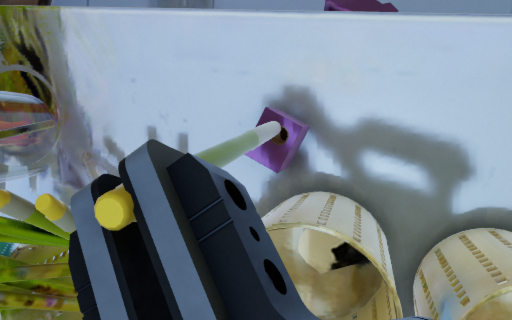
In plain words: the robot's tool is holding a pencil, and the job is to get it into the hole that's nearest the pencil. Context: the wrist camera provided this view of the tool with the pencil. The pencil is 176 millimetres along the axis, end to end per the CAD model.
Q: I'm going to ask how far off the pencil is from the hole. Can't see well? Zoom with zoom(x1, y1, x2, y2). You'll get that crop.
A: zoom(220, 80, 320, 180)
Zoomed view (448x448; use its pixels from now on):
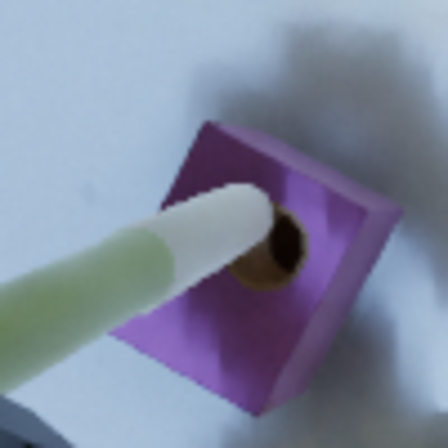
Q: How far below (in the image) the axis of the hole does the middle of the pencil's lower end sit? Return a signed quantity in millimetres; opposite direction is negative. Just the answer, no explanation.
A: -3.9
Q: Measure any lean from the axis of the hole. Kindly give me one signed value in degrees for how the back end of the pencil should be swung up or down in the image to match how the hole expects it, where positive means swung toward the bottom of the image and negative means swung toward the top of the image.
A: -4°
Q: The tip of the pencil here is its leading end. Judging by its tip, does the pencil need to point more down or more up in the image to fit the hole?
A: down
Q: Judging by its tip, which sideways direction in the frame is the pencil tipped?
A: Left
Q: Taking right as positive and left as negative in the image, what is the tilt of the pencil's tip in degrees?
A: -2°
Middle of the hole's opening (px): (265, 246)
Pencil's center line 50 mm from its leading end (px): (160, 257)
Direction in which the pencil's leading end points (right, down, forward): [0.19, -0.14, 0.97]
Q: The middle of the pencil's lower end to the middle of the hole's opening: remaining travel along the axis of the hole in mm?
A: Unclear when looking along the axis: about 0 to 18 mm. A look from the side would help.
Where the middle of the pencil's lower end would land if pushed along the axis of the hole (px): (256, 213)
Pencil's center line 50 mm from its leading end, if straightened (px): (143, 218)
